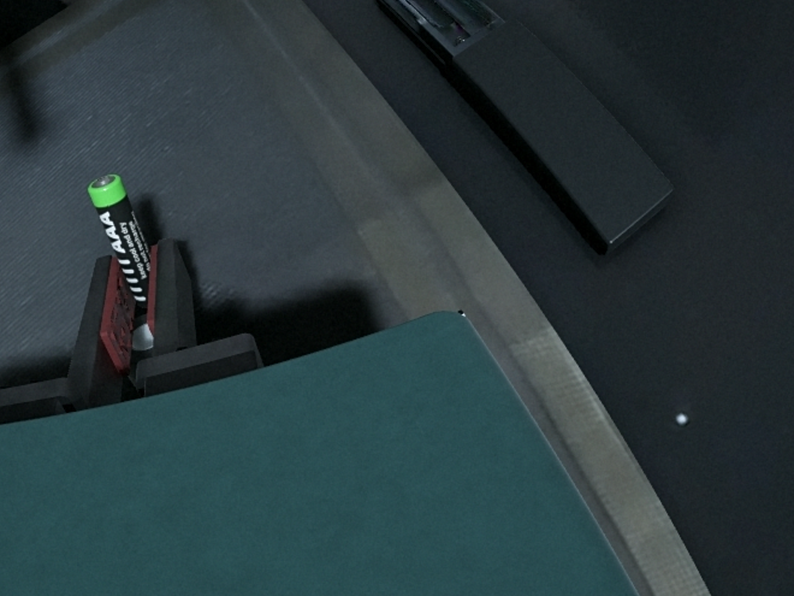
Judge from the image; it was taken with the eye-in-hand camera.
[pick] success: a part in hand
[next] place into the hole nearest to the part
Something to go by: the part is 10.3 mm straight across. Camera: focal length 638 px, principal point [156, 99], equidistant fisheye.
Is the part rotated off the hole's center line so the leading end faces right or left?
left

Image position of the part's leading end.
[152, 299]

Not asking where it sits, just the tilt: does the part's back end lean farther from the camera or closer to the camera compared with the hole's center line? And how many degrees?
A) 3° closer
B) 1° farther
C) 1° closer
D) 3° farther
D

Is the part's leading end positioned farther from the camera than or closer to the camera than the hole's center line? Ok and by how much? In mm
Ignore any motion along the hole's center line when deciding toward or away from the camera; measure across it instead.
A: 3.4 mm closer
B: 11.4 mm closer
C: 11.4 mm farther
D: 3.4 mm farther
A

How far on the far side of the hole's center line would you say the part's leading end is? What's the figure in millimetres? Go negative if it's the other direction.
-3.4

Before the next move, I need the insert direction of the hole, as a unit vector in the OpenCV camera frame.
[0.39, 0.87, 0.30]

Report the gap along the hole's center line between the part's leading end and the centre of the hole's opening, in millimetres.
14.3 mm

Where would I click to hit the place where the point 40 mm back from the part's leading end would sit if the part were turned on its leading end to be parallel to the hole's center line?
[98, 198]

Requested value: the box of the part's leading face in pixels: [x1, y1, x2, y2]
[137, 289, 167, 309]

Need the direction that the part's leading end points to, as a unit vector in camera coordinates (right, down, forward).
[0.33, 0.91, 0.24]

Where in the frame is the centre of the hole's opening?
[146, 335]

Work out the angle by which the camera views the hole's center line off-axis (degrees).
54°

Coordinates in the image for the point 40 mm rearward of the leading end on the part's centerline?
[107, 191]

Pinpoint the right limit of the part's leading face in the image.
[166, 292]

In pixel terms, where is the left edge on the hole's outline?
[130, 344]

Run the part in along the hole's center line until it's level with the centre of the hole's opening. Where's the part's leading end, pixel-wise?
[169, 330]

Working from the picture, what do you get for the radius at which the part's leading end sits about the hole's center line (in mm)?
8.2 mm
